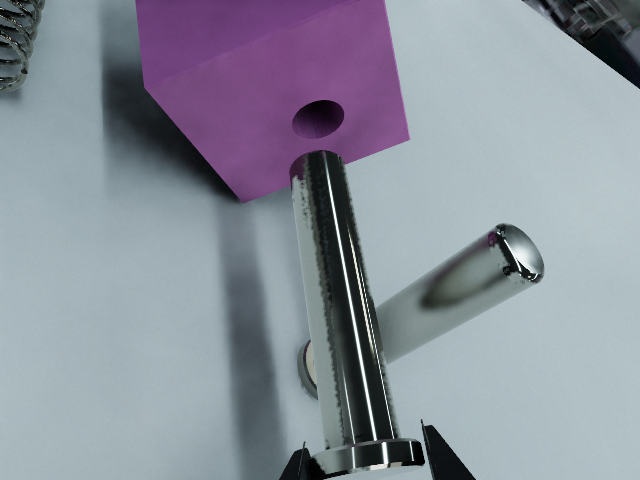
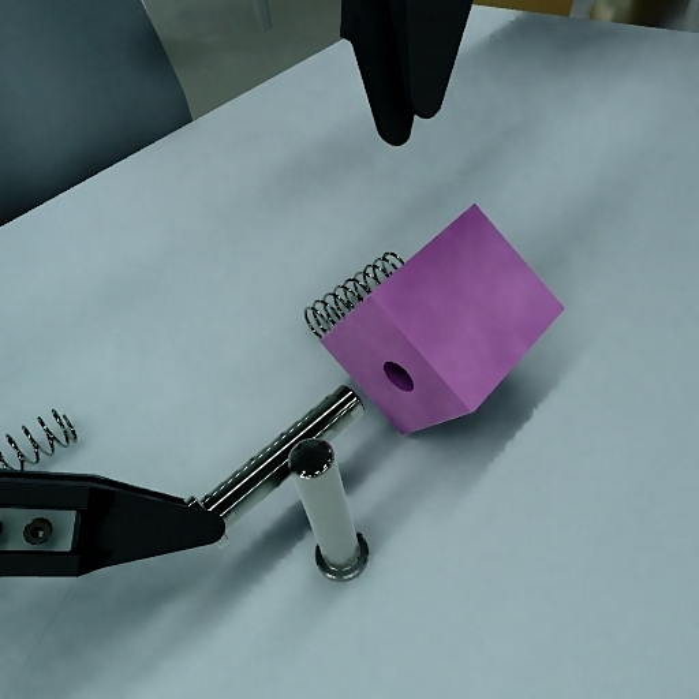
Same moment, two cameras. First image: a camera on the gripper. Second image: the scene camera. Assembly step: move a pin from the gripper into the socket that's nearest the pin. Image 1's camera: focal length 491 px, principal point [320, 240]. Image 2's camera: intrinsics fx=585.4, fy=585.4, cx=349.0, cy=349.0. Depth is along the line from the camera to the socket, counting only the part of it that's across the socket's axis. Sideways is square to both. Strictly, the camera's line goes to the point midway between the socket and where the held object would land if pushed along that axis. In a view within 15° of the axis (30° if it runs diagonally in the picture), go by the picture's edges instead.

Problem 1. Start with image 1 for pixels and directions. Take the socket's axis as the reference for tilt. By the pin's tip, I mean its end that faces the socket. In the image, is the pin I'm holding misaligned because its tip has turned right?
Yes

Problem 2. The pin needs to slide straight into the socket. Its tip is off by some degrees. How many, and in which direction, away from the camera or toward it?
3 degrees, away from the camera.

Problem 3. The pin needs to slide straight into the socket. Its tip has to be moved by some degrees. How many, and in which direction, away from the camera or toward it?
3 degrees, toward the camera.

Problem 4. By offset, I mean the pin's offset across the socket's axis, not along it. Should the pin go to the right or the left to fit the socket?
It should go to the right.

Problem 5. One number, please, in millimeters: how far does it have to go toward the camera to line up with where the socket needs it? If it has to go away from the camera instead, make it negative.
-5 mm

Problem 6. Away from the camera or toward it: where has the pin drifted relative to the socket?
Toward it

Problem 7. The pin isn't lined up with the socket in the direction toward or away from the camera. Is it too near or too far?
Too near
